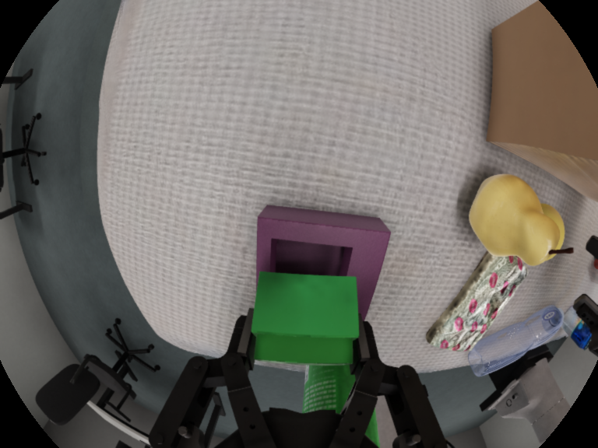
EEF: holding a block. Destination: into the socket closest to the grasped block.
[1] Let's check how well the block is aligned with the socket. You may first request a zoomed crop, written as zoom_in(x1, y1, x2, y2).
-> zoom_in(230, 200, 460, 430)
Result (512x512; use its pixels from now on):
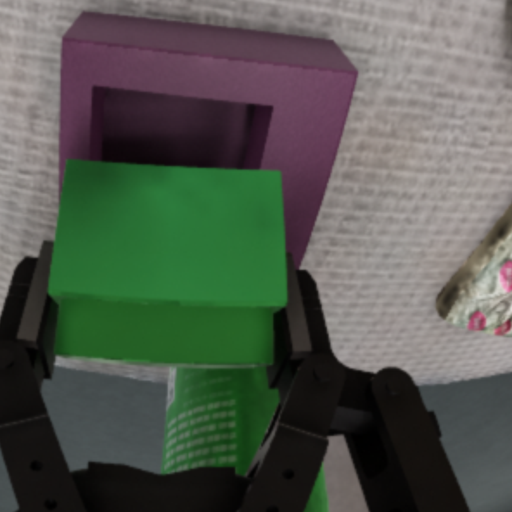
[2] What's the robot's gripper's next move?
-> Swing the block's tail end 32.4° to the near side, pivoting on its leading end. Shift the block 1 mm right. Then push it straight in.
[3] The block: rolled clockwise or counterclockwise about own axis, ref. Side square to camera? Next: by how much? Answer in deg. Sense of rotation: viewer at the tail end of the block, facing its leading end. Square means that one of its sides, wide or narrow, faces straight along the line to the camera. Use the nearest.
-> clockwise, 2.1°
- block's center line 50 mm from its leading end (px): (161, 355)
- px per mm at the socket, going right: 2.8
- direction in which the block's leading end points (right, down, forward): [0.06, -0.79, 0.61]
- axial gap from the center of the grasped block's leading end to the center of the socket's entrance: 21 mm
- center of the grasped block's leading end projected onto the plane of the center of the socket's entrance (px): (171, 169)
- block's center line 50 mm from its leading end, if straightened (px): (158, 319)
